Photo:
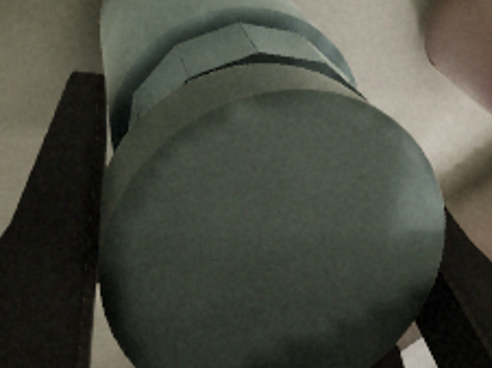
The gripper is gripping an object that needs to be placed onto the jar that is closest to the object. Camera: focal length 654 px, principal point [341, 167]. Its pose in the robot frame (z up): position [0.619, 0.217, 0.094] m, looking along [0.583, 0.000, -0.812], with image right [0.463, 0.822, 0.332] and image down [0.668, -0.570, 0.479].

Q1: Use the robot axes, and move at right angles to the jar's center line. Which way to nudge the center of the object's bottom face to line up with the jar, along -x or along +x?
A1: -x
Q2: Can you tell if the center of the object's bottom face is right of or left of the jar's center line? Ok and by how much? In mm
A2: 3.0 mm left
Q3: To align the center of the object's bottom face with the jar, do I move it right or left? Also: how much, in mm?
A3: 3.0 mm right
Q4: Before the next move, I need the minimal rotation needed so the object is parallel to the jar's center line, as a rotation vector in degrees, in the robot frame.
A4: [6, 6, 0]
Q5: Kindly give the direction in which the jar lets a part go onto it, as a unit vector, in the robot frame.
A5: [0.00, 0.00, -1.00]
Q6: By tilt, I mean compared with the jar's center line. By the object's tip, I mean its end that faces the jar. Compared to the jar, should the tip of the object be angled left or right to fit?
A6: Right.
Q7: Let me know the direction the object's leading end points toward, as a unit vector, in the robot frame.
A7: [0.10, -0.10, -0.99]
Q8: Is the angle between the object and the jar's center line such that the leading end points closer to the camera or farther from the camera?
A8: farther
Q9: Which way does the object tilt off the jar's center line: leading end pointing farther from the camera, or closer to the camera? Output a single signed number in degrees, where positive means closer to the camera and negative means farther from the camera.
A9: -7.1
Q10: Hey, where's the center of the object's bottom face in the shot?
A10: [257, 212]
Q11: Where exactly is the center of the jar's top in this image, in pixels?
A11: [264, 174]
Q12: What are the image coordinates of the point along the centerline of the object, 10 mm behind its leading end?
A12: [277, 245]
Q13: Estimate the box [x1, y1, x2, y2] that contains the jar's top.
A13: [132, 54, 381, 275]
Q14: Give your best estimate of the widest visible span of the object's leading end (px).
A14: 310
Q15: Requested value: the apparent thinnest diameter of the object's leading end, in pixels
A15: 270
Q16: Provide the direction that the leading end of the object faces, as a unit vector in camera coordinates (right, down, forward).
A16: [-0.36, -0.35, 0.86]
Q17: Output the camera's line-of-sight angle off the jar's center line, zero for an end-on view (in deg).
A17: 32.7
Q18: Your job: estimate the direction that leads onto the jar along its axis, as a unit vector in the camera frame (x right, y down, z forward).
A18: [-0.33, -0.48, 0.81]
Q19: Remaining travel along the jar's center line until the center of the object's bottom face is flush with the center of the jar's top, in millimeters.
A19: 4.8 mm
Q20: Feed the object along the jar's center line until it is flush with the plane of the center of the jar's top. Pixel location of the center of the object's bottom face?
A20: [249, 194]
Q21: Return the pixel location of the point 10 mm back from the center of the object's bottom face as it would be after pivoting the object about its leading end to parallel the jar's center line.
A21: [275, 254]
